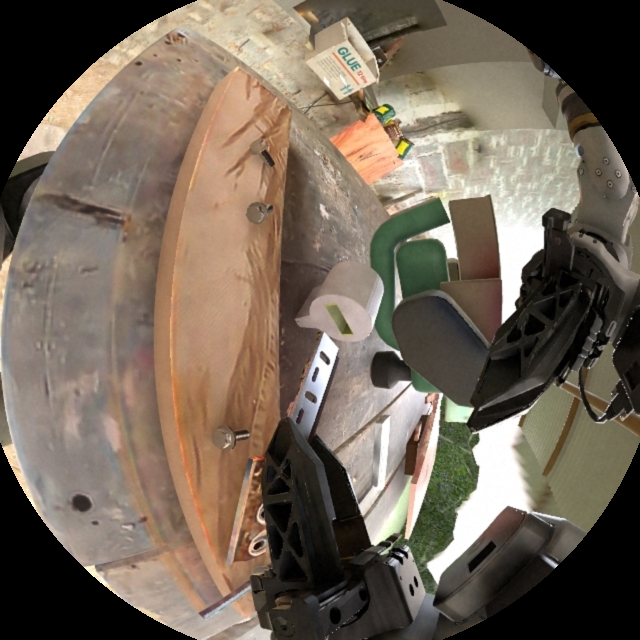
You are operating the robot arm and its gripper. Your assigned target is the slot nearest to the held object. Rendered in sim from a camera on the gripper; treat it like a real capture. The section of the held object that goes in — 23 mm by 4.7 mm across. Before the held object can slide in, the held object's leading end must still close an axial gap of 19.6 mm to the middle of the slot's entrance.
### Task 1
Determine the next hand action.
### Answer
Swing the held object's back end 5° left and 5° towards the camera, pivoting on its leading end. Then guide it straight in.
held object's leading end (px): (330, 342)
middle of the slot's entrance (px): (339, 320)
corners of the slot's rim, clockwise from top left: (325, 306), (337, 304), (352, 333), (341, 334)
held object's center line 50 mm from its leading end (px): (303, 418)
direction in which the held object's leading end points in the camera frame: [0.31, -0.78, 0.54]
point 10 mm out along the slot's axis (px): (334, 331)
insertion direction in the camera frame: [0.37, -0.70, 0.60]
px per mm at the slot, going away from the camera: 0.9
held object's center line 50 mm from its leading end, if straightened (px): (296, 413)
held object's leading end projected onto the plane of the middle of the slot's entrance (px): (340, 320)
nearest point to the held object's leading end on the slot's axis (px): (329, 342)
